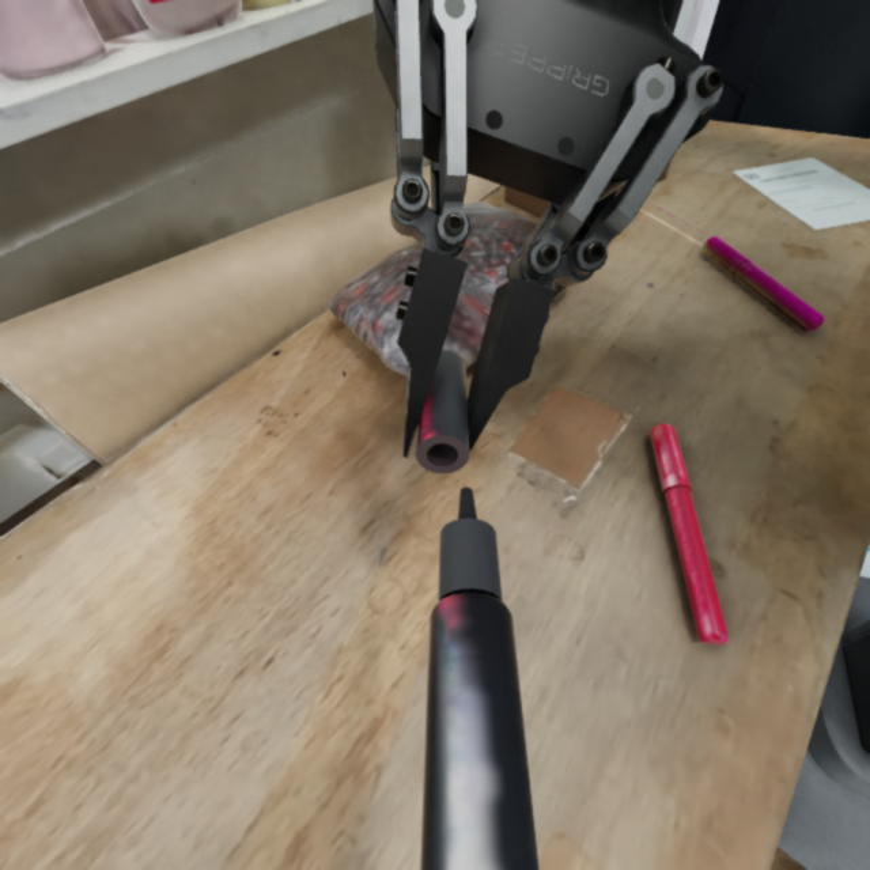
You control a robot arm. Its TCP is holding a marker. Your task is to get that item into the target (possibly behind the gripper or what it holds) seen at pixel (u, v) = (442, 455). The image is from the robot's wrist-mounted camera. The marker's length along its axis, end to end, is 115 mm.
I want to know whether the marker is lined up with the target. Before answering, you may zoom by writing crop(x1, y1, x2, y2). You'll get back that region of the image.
crop(280, 300, 610, 630)
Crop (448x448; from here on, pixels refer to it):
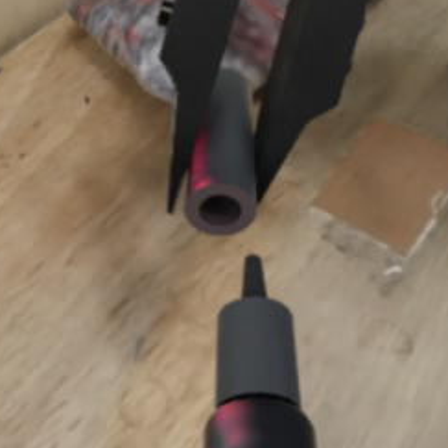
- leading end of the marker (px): (252, 258)
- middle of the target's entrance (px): (220, 210)
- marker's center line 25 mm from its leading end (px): (257, 398)
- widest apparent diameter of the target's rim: 43 px
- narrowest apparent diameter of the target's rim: 31 px
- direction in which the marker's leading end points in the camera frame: [0.03, -0.66, 0.75]
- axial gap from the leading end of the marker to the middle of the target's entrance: 23 mm
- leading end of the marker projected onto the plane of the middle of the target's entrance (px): (249, 172)
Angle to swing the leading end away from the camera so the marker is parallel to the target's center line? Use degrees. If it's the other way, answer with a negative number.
0.0
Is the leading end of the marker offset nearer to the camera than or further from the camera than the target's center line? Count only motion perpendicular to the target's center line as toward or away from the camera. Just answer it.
nearer
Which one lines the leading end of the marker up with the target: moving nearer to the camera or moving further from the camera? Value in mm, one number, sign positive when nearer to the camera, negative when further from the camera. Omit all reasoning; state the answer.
-10
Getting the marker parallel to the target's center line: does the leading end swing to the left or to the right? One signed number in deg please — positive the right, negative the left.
0.1
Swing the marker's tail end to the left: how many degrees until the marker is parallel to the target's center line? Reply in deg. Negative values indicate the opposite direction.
0.1
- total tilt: 0.1 deg
